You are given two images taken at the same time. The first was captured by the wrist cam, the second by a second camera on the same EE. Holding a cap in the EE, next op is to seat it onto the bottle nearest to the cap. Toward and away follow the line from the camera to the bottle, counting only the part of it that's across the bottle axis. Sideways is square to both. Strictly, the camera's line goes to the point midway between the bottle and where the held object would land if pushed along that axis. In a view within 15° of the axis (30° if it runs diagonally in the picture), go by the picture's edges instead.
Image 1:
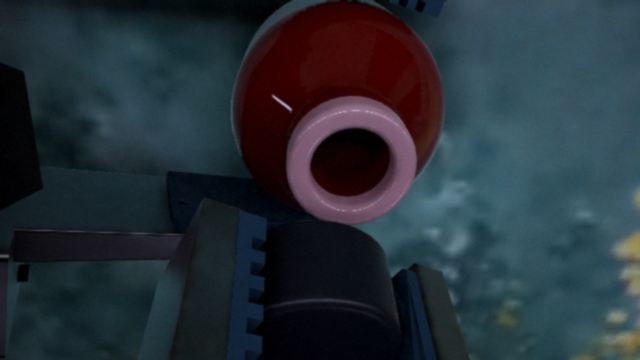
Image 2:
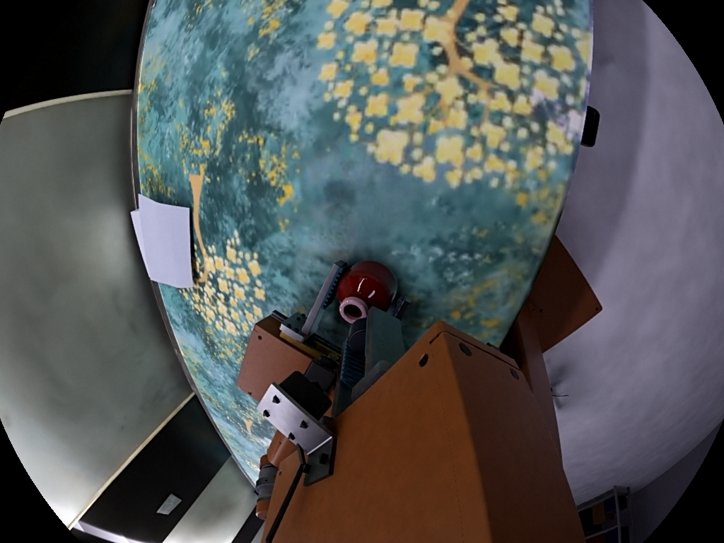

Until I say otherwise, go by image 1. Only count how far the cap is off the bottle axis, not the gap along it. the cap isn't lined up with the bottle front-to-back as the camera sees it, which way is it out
back, away from the camera

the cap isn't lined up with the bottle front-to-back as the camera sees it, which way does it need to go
forward, toward the camera

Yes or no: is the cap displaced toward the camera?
No

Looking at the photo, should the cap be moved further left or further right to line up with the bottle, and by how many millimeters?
Further right, 9.3 mm

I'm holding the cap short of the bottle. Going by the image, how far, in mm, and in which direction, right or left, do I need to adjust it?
9.3 mm, right

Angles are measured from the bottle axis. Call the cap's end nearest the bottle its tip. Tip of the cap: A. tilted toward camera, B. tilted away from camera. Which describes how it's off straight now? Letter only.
A

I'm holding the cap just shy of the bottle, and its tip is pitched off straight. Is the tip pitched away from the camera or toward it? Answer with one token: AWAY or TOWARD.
TOWARD
